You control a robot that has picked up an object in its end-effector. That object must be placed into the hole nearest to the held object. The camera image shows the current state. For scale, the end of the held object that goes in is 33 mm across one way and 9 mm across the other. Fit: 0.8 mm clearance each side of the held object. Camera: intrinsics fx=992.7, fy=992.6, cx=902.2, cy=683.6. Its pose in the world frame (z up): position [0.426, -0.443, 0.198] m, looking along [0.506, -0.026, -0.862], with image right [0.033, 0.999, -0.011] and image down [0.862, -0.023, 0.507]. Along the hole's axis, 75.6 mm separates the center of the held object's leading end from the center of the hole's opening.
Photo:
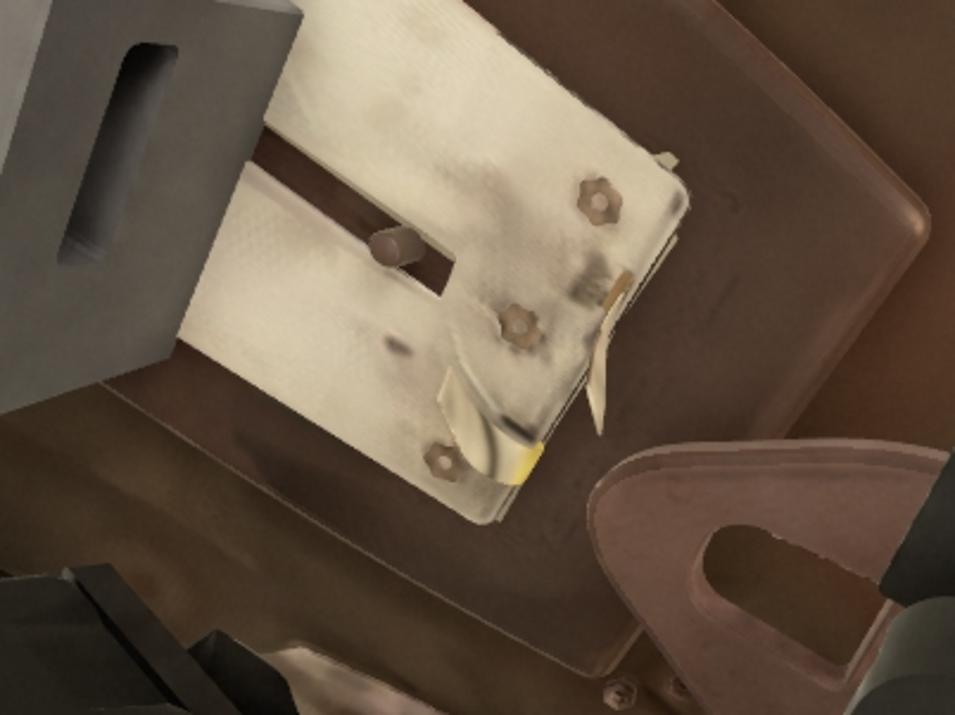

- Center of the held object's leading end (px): (595, 489)
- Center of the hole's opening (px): (115, 160)
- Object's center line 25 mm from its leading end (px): (731, 561)
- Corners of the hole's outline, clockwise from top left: (128, 41), (181, 46), (104, 260), (51, 270)
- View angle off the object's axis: 80°
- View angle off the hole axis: 64°
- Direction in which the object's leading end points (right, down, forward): [-0.87, -0.46, -0.17]
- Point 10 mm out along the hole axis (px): (188, 209)
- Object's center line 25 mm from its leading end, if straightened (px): (722, 575)
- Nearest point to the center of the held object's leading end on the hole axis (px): (595, 487)
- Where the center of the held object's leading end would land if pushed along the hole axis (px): (130, 172)
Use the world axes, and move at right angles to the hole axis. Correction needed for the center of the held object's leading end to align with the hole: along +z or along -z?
+z
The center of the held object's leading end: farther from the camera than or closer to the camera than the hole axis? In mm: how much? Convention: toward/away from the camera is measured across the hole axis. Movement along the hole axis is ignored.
4.5 mm farther
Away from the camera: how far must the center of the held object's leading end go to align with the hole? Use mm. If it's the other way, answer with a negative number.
-4.5
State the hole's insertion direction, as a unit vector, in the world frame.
[-0.65, -0.76, 0.00]
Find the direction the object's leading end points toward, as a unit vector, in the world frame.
[-0.51, -0.86, -0.07]
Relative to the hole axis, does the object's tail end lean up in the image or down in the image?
Up
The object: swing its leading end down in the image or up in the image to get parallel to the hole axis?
Up
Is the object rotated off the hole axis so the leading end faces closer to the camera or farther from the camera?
Farther
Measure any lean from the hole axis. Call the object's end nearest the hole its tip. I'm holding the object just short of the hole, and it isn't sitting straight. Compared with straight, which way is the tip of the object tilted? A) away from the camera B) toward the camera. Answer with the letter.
A
